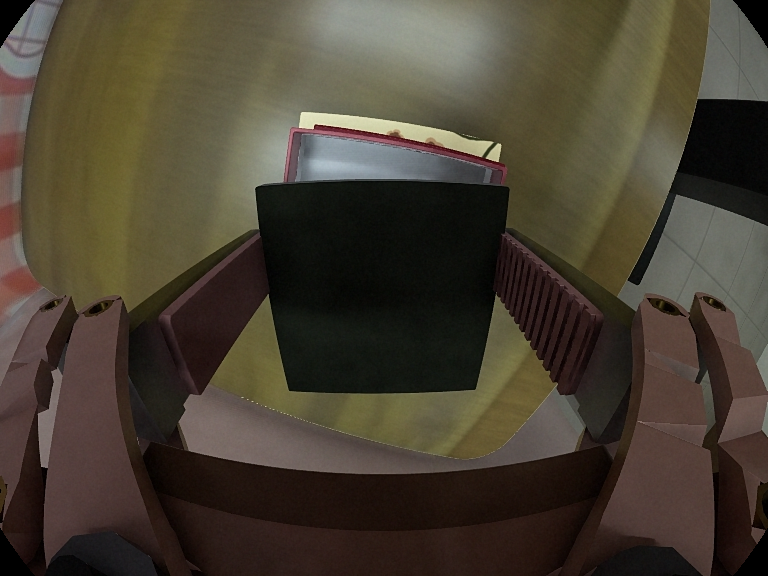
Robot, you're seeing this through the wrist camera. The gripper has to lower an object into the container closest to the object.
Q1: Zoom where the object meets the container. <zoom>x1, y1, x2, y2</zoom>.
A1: <zoom>190, 0, 590, 400</zoom>
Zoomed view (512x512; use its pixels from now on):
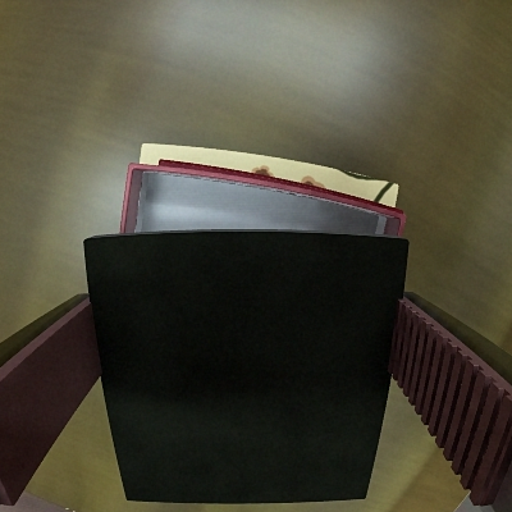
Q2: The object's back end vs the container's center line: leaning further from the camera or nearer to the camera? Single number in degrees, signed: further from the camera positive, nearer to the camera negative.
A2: 1
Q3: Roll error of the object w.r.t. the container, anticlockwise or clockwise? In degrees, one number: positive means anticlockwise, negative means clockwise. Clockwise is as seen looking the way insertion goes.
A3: 10
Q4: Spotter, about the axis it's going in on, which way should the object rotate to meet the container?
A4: Clockwise
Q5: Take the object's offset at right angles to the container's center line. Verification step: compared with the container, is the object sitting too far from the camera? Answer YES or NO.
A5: YES
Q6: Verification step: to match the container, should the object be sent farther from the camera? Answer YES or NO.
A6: NO
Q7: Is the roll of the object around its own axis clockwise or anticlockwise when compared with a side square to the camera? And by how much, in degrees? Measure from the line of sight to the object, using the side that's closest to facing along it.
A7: clockwise, 1°
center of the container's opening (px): (245, 324)
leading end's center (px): (246, 378)
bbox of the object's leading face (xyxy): [93, 235, 398, 485]
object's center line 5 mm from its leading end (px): (246, 386)
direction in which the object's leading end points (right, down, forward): [-0.02, -0.43, 0.90]
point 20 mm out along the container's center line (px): (245, 348)
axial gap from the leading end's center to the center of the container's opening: 14.9 mm
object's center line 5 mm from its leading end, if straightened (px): (246, 386)
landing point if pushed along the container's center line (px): (245, 357)
